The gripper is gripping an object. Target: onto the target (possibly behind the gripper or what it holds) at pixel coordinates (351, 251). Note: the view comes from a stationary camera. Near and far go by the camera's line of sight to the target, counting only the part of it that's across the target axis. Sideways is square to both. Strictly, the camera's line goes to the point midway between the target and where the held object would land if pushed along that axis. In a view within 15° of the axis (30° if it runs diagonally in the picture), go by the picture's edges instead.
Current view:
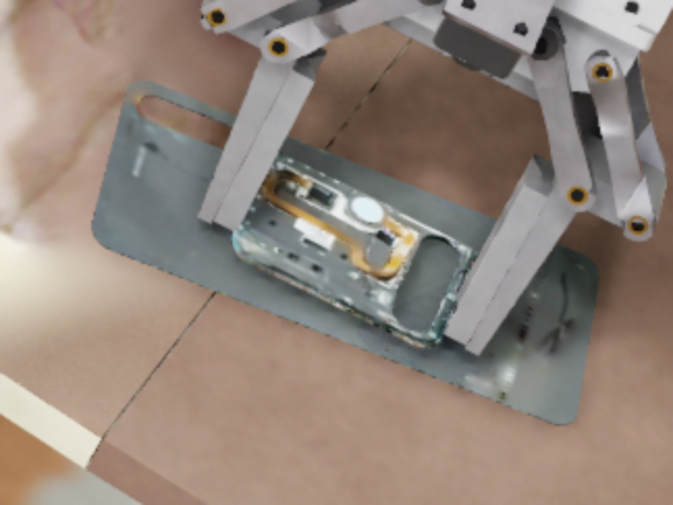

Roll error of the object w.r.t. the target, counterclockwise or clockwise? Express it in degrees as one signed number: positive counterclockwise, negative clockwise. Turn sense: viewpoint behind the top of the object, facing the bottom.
-8
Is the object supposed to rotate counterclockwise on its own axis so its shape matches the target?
yes
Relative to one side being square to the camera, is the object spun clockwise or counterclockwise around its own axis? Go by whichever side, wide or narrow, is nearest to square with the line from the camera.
counterclockwise
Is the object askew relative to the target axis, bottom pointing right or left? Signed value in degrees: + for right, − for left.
1
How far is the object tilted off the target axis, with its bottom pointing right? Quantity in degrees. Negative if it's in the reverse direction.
1
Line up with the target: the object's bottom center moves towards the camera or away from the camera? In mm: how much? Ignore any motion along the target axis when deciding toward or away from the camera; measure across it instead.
4 mm away
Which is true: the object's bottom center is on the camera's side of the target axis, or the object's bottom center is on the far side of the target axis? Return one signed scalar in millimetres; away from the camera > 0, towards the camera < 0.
-4
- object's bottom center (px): [351, 252]
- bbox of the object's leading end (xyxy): [224, 150, 475, 356]
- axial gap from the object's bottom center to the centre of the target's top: 4 mm
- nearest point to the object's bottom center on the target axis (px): [356, 243]
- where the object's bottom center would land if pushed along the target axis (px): [346, 260]
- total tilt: 2°
